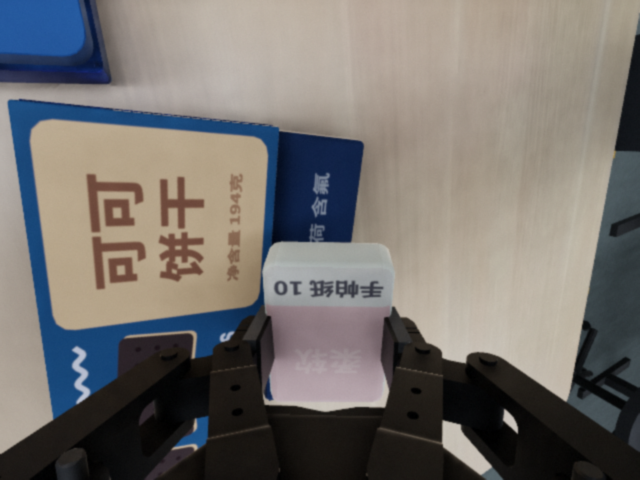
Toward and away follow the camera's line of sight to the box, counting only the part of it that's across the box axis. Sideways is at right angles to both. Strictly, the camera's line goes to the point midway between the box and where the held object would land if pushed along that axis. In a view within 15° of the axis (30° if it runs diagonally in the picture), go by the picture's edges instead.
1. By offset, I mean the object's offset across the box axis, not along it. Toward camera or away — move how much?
7.3 mm away from the camera.
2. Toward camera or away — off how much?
7.3 mm toward the camera.
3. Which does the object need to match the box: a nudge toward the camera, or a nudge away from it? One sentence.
It needs a nudge away from the camera.
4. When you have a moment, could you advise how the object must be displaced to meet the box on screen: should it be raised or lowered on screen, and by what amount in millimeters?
Raised, 7.8 mm
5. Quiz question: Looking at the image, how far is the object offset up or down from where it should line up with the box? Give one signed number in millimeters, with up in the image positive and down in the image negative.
-7.8 mm
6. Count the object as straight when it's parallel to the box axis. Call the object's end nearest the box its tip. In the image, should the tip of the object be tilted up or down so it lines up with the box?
down
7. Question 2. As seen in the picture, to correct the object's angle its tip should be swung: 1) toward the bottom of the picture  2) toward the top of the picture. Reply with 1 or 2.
1
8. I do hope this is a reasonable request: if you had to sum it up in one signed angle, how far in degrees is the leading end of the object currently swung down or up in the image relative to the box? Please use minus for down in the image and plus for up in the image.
+25°
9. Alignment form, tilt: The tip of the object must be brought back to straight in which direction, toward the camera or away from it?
The tip must be brought back 13° toward the camera.
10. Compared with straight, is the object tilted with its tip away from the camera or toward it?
It's tilted with its tip away from the camera.
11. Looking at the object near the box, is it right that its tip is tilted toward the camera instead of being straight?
No
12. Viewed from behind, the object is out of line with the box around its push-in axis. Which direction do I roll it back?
Clockwise
